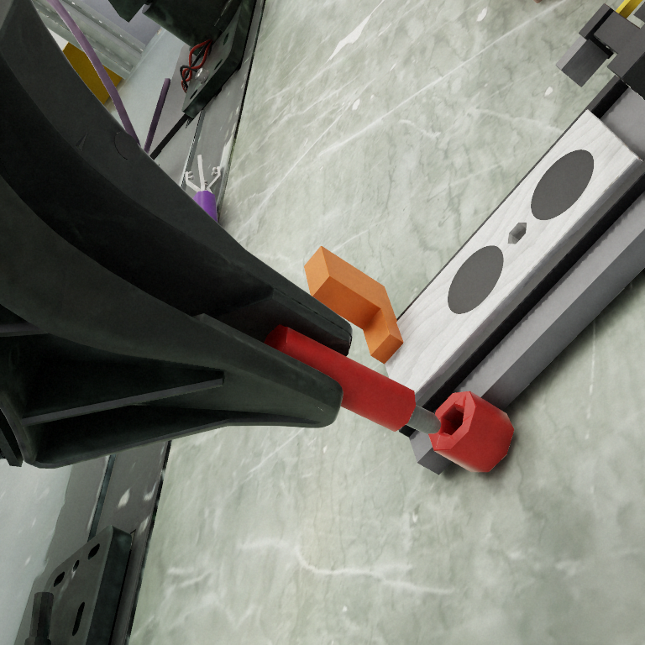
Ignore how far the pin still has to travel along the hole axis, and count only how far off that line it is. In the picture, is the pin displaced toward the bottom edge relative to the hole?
Yes
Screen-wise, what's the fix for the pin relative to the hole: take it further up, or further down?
Take it further up on the screen.
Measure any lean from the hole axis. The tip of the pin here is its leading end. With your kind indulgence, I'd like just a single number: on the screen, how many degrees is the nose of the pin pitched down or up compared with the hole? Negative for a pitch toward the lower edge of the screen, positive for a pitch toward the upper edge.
+3.5°
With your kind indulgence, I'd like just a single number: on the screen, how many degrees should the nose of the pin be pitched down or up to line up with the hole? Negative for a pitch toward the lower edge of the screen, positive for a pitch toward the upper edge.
-3.5°
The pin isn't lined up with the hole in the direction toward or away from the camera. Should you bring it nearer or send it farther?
Farther
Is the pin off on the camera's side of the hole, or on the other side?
the camera's side
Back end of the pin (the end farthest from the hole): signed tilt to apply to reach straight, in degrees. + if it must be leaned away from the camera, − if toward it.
2.7°
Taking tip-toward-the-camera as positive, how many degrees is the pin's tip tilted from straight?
-2.7 degrees
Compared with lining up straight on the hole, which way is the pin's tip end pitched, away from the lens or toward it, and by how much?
Away from the lens, 2.7°
